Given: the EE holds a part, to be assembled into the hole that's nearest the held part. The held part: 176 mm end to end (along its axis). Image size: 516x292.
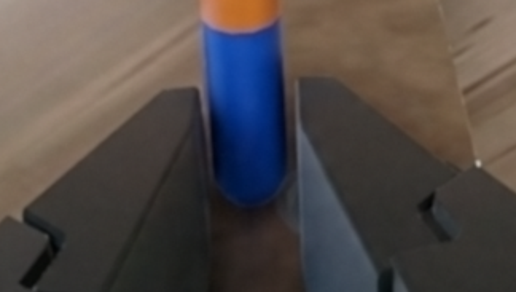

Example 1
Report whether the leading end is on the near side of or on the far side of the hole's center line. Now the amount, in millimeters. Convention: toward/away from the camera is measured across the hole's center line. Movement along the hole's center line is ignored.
Near side, 0.2 mm

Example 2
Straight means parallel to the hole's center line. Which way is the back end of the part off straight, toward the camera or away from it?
Away from the camera, by 5°.

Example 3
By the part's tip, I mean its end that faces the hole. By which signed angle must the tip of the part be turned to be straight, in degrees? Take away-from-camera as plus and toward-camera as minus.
+5°
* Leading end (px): (252, 198)
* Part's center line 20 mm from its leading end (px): (243, 43)
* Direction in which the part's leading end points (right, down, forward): [0.02, 0.90, 0.44]
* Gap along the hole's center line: 0.8 mm
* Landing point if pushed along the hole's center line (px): (252, 203)
